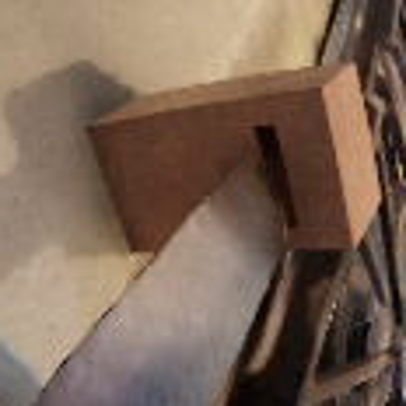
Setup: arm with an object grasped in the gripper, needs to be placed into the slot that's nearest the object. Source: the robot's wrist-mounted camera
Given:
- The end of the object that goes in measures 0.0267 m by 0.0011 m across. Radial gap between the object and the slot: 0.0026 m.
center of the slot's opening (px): (277, 178)
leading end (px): (272, 186)
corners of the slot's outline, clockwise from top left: (254, 126), (275, 124), (299, 228), (279, 228)
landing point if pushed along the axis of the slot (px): (274, 184)
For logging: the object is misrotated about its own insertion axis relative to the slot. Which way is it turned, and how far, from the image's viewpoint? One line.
counterclockwise 13.4 degrees
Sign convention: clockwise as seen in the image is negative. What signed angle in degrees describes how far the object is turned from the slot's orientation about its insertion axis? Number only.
13.4
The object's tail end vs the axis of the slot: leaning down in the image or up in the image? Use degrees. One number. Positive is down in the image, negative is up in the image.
-5.8
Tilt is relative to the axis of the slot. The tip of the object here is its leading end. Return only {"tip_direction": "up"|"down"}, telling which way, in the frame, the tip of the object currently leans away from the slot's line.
{"tip_direction": "down"}
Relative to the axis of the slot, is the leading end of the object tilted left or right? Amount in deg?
left, 8.5°
